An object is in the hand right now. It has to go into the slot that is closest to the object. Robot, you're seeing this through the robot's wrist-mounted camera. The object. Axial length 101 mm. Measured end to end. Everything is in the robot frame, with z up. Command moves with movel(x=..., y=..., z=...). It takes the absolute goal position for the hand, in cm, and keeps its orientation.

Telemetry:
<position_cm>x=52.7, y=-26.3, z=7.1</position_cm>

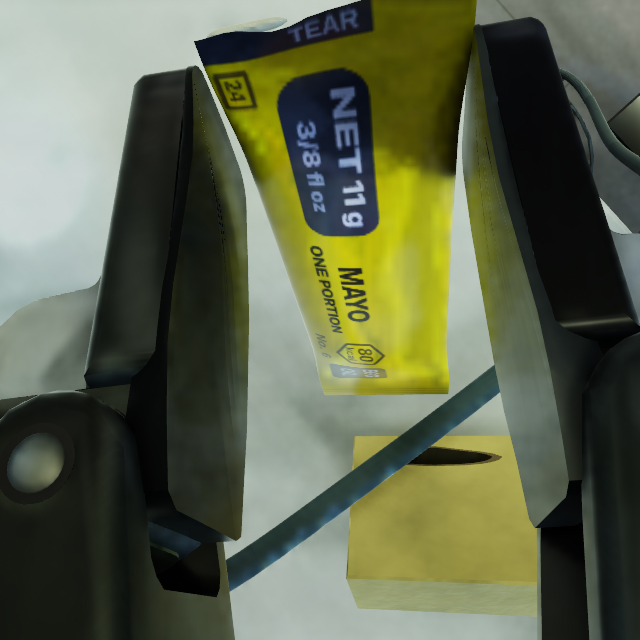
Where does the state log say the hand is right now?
x=52.7, y=-26.3, z=7.1

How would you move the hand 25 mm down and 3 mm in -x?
movel(x=52.4, y=-26.3, z=4.6)
